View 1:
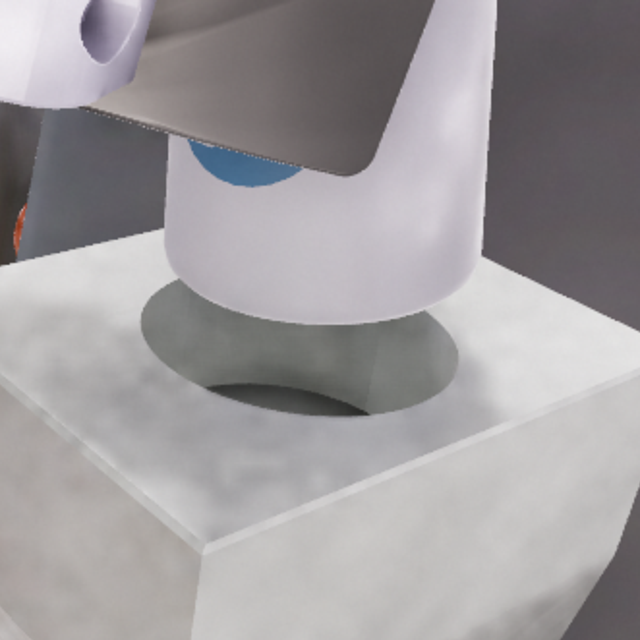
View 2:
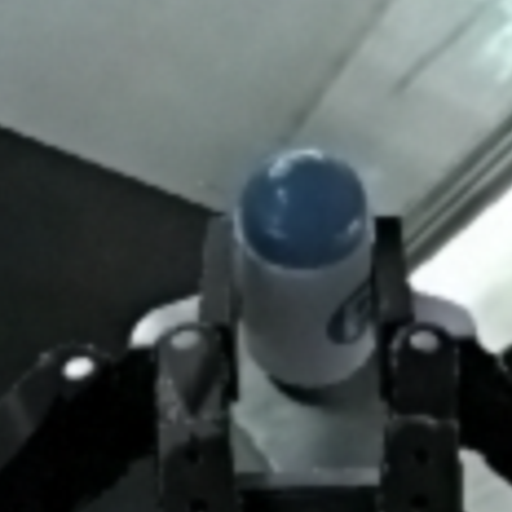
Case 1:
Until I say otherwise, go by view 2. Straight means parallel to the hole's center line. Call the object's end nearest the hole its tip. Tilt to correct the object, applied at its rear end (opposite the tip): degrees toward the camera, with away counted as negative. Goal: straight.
-6°

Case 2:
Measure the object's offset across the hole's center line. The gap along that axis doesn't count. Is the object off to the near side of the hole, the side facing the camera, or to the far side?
far

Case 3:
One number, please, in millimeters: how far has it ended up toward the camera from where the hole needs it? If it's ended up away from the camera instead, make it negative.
-1.8 mm

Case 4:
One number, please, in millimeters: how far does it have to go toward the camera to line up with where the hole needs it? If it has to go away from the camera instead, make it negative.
+1.8 mm

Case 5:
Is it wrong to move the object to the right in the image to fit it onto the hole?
No

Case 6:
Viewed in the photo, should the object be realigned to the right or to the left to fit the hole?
Right
